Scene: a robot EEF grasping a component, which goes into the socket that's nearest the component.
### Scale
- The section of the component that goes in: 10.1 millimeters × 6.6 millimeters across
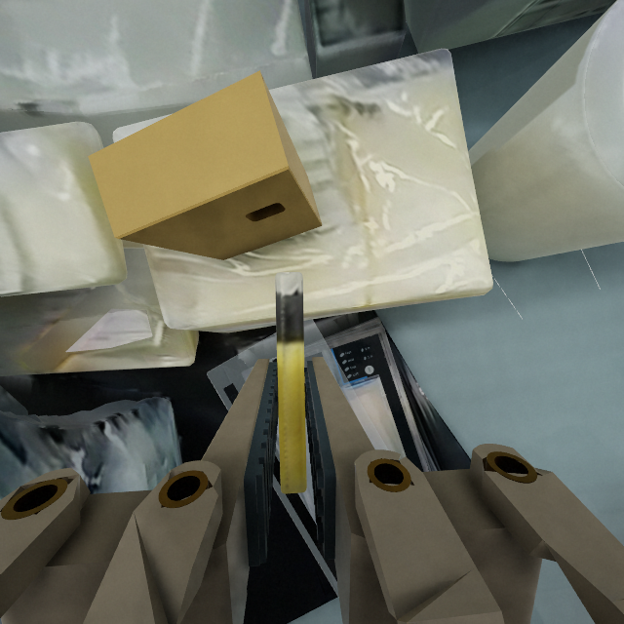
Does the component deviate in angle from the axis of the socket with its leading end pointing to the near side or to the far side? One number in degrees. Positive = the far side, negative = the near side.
-3

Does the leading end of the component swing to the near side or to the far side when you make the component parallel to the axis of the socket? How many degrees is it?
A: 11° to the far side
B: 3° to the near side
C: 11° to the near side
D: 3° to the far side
D

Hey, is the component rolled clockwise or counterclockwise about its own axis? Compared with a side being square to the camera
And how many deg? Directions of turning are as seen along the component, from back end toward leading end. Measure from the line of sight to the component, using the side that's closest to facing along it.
1° counterclockwise

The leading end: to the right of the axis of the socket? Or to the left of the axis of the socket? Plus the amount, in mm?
2 mm right

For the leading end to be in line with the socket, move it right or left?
Left

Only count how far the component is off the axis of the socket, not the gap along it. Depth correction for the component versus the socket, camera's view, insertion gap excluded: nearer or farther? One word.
nearer

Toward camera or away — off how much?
3 mm away from the camera.

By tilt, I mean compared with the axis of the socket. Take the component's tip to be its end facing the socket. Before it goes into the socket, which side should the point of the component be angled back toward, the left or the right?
It should be angled back toward the left.

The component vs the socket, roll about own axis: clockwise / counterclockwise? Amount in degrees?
14° clockwise

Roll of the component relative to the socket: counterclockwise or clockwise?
Clockwise

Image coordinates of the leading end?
(289, 272)

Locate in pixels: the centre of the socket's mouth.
(265, 212)

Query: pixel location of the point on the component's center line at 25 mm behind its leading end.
(290, 340)

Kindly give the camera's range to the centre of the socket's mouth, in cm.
10.0 cm

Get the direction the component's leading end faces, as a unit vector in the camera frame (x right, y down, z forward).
[-0.02, -1.00, -0.07]

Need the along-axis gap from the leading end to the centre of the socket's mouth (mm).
22

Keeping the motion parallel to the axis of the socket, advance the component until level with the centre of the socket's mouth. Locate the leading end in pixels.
(271, 214)

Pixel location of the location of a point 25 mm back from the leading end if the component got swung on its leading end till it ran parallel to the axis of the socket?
(309, 337)
